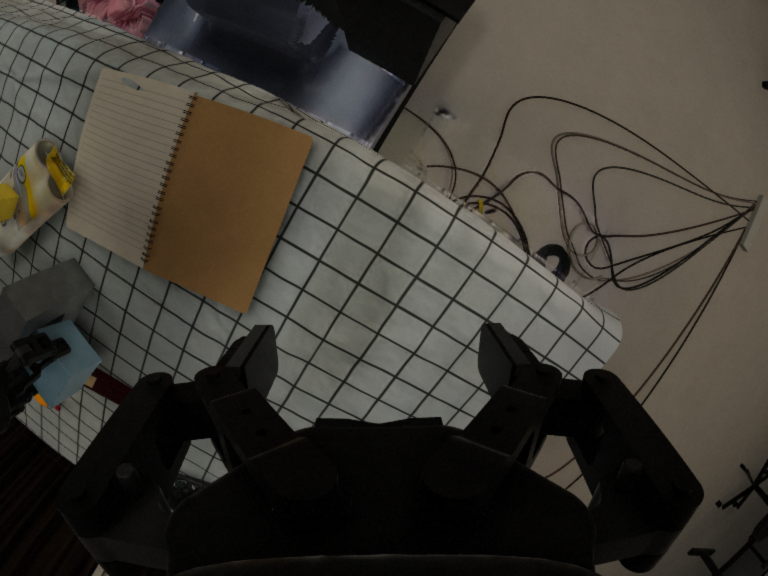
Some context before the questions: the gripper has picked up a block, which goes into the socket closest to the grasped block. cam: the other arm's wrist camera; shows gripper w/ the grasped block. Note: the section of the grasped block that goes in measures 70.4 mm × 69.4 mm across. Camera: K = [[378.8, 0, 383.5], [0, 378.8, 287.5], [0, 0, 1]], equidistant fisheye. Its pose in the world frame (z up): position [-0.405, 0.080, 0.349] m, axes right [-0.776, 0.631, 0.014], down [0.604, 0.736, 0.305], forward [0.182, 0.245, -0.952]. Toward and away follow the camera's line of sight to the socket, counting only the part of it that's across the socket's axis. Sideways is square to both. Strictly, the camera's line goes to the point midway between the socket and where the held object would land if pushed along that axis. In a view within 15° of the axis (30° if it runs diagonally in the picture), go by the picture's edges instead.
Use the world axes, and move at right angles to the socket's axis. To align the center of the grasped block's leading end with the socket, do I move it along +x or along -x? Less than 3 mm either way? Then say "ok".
ok

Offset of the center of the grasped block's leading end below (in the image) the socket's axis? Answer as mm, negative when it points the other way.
-0.4

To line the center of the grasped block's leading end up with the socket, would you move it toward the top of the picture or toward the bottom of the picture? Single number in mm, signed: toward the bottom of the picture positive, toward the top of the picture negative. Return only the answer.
0.4

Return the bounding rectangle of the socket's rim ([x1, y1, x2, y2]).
[18, 312, 66, 365]

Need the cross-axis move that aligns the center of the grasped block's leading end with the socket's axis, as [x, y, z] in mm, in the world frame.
[-0.5, 0.0, 0.9]

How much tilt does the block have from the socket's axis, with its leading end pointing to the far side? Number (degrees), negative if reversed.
3

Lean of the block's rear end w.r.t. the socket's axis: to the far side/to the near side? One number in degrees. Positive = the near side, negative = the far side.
3

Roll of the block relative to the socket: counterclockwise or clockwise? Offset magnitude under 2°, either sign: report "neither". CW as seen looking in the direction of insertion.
Clockwise

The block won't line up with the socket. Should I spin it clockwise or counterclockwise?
Spin it 11° counterclockwise.

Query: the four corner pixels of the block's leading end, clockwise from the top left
(36, 329), (70, 318), (49, 351), (17, 365)

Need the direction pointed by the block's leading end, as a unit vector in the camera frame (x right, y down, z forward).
[-0.67, -0.73, -0.16]

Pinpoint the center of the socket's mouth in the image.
(41, 338)

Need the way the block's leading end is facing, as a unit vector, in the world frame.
[0.05, -1.00, -0.08]

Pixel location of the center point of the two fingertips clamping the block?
(54, 362)

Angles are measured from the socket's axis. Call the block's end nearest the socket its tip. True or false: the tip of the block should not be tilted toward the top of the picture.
True

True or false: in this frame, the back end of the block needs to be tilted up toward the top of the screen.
True

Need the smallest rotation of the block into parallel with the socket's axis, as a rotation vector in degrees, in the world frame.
[-4, 0, -1]

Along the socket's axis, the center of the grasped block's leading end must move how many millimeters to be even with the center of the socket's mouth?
4.2 mm

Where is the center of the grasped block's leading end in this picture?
(43, 341)

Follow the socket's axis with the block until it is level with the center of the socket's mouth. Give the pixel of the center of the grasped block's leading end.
(41, 338)

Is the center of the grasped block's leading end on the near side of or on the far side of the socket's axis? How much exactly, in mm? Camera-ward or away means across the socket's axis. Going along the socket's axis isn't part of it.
Hard to tell from this view: somewhere between 14.0 mm to the near side and 5.0 mm to the far side. I'd look again from closer, or from another side.

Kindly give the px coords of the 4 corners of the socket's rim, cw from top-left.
(29, 333), (66, 312), (51, 342), (18, 365)

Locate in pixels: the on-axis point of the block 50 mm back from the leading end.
(66, 371)
